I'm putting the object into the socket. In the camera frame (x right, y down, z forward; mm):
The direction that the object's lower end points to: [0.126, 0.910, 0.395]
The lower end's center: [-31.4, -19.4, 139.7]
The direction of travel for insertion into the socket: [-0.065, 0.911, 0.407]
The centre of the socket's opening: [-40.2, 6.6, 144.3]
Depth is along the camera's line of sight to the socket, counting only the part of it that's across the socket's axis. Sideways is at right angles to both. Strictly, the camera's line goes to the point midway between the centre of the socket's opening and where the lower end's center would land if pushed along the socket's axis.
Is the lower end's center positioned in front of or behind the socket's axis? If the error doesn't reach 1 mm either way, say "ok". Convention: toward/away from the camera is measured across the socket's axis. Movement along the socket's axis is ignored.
behind
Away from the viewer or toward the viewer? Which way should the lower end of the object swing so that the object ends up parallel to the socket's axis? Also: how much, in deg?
away, 3 deg
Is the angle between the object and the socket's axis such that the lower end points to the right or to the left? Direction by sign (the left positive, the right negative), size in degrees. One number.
-10
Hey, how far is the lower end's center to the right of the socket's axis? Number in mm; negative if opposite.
8.4
